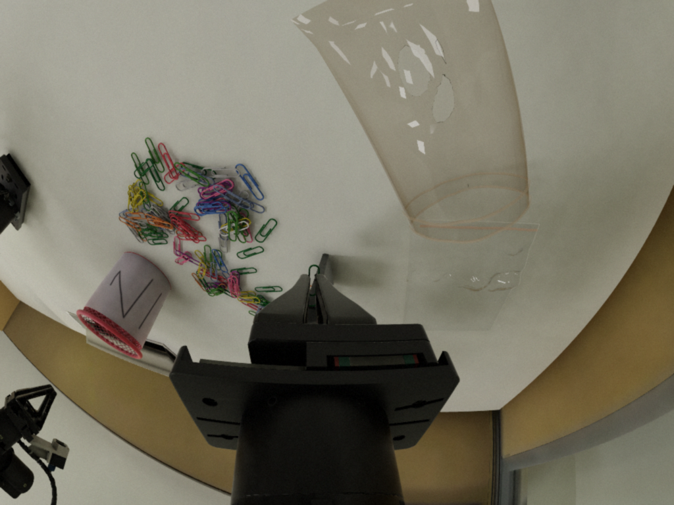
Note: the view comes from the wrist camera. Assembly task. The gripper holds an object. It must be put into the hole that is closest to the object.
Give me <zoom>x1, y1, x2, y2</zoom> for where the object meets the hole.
<zoom>260, 240, 360, 340</zoom>
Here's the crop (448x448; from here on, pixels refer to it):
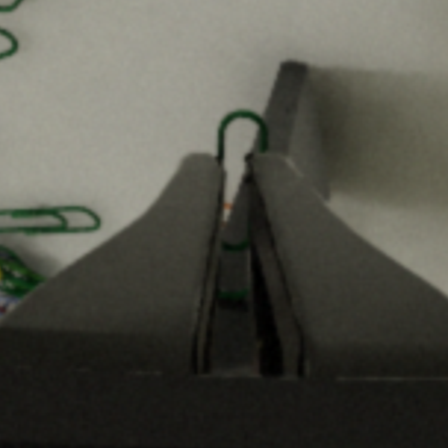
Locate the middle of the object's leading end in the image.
(231, 298)
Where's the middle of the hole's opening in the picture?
(225, 303)
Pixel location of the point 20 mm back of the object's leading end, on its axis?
(236, 181)
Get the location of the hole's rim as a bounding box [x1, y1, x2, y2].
[193, 293, 257, 312]
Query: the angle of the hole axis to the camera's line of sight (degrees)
36
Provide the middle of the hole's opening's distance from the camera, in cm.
19.6 cm
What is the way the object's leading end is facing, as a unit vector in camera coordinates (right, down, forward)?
[-0.08, 0.92, 0.39]
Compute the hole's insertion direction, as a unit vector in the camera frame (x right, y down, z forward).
[0.10, 0.71, 0.70]
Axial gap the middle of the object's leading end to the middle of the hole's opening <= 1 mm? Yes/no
yes
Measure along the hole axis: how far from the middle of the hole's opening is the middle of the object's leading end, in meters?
0.0005 m
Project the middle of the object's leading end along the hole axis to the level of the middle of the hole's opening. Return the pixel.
(231, 300)
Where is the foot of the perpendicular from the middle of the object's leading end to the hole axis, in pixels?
(224, 301)
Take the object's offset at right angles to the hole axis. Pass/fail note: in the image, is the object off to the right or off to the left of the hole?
Off to the right
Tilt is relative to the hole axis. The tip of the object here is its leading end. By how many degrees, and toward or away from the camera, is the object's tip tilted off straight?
18 degrees, toward the camera.
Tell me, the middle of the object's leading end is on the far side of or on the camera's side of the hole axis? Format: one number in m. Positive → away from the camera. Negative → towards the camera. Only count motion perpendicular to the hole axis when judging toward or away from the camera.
0.0002
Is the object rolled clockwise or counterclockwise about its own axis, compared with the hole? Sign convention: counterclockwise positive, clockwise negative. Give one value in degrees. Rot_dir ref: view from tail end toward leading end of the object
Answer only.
14
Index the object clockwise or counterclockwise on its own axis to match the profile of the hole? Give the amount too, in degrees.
14 degrees clockwise
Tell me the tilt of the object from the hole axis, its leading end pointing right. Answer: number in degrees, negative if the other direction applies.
-16
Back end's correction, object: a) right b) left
b
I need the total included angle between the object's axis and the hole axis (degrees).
24
